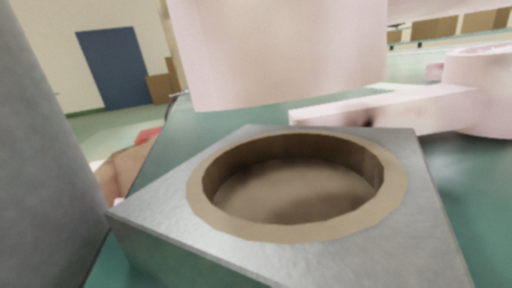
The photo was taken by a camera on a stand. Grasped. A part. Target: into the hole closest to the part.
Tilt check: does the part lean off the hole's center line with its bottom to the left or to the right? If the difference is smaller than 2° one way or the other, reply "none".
right

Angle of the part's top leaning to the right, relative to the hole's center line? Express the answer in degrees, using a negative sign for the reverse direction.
-2

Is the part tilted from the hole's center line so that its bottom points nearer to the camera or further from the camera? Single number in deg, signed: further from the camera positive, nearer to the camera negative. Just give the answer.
-6

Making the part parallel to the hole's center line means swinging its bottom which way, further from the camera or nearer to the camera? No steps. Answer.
further
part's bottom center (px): (283, 94)
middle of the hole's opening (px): (286, 162)
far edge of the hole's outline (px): (284, 133)
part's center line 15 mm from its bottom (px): (277, 46)
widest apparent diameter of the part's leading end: 194 px
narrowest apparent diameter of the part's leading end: 12 px
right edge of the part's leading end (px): (377, 78)
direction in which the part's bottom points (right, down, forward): [0.17, 0.95, 0.26]
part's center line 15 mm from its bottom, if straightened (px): (279, 46)
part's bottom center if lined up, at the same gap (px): (279, 94)
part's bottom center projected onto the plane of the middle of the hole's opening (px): (289, 162)
